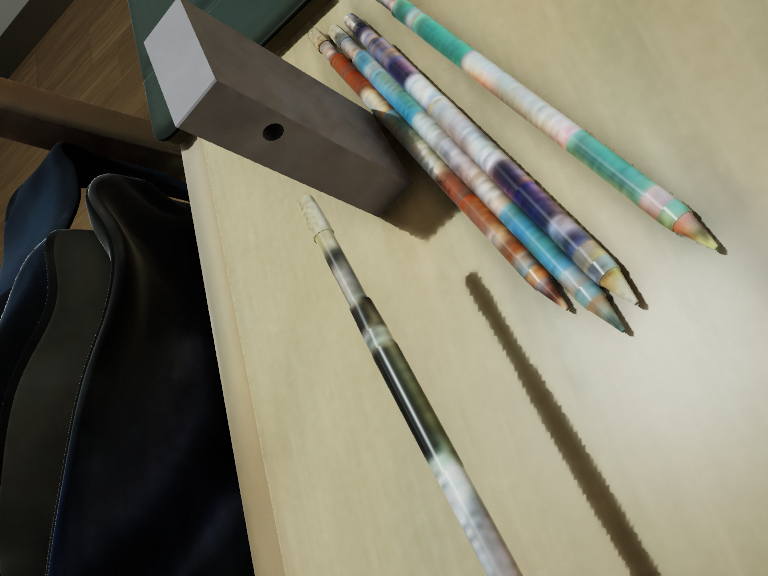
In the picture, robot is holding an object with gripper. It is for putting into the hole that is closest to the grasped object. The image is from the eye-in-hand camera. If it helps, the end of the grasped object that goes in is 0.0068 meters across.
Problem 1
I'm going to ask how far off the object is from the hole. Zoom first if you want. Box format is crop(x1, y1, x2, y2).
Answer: crop(170, 70, 380, 280)
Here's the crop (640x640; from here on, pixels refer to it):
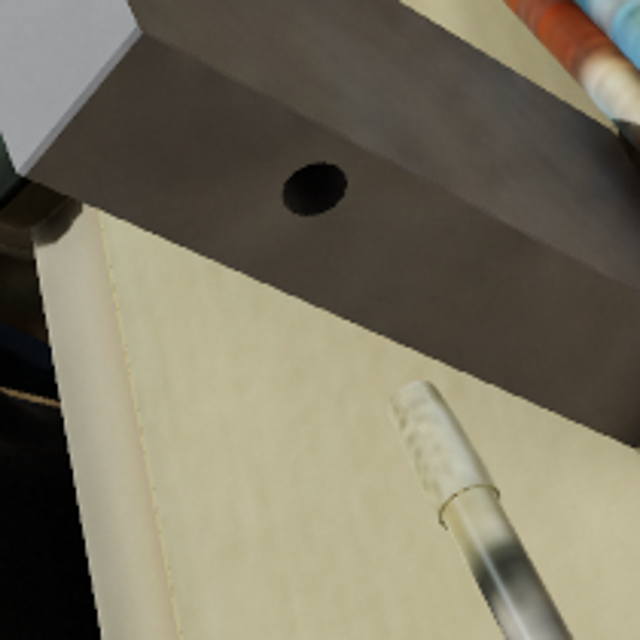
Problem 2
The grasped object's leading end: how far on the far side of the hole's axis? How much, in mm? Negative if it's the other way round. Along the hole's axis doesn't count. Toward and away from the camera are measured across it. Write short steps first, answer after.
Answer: Leading end at [410, 396], hole at [314, 189]
Gap along the axis ≈ 30.1 mm
Pushed straight in, it lands at [318, 203]
Its miss has a component of 14.3 px further from the camera
Scale that way ≈ 6.78 px/mm
Offset = 14.3 / 6.78 = 2.1 mm
Final answer: +2.1
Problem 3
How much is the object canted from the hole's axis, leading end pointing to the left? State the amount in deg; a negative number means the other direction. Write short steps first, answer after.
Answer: Leading end at [410, 396]
20 mm back along its center line: [488, 542]
If it were straight, that would be at [479, 540]
The difference has a component of 7.4 px to the right
At about 10.26 px/mm, that's 7.4 / 10.26 = 0.7 mm
Its tail end leans asin(0.7 / 20) = 2° that way, so its leading end points to the left
Final answer: +2
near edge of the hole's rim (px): [303, 166]
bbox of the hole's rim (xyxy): [282, 162, 347, 216]
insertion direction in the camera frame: [-0.39, -0.76, 0.52]
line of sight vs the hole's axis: 44°
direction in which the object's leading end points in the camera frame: [-0.43, -0.77, 0.47]
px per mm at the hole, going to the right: 9.3
